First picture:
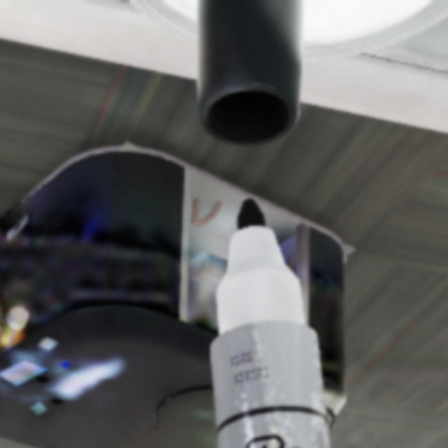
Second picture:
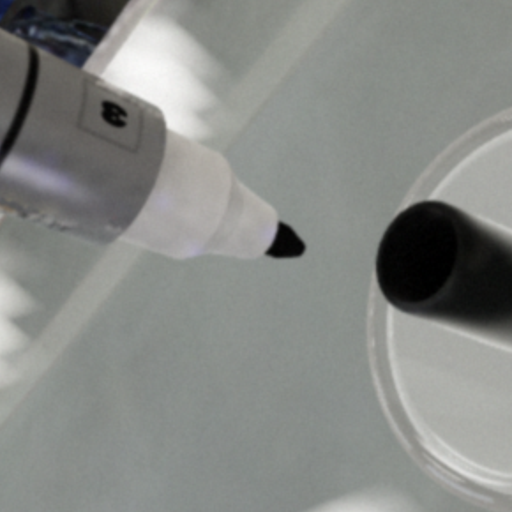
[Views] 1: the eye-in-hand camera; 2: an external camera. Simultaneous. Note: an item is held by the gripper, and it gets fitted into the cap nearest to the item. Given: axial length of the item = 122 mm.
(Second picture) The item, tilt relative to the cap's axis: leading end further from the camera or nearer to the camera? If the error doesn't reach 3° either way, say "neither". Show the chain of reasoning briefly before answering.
Leading end at (302, 250)
30 mm back along its center line: (68, 151)
If it were straight, that would be at (73, 171)
The difference has a component of 13.5 px further from the camera
At about 4.78 px/mm, that's 13.5 / 4.78 = 2.8 mm
Its rear end leans asin(2.8 / 30) = 5° that way, so its leading end points nearer to the camera
=> nearer

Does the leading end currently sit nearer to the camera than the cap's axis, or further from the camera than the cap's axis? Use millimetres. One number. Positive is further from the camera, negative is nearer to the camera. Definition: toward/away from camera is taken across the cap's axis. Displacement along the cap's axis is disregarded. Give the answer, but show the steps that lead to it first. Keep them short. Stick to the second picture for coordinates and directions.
The second picture: leading end at (302, 250), cap at (418, 254)
The first picture: leading end at (248, 200), cap at (248, 117)
Let g be the gap along the axis, d the offset away from the second picture's camera, and s the offset downward in the second picture
s ≈ 4.6 mm
In the second picture it looks 13.3 mm out along the axis: 0.68 g + 0.74 d - 0.02 s = 13.3
In the first picture it looks 12.1 mm out along the axis: 0.8 g - 0.11 d - 0.59 s = 12.1
Solving: g = 18.6 mm, d = 1.0 mm
=> 1.0

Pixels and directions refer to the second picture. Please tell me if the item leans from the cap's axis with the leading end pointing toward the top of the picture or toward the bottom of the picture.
down
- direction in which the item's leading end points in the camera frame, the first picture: [-0.05, -0.95, 0.32]
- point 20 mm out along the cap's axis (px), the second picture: (313, 213)
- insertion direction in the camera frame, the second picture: [0.62, 0.25, 0.75]
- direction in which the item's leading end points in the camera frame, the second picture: [0.66, 0.32, 0.68]
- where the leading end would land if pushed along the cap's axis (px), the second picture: (400, 284)
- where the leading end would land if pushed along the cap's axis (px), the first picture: (250, 98)
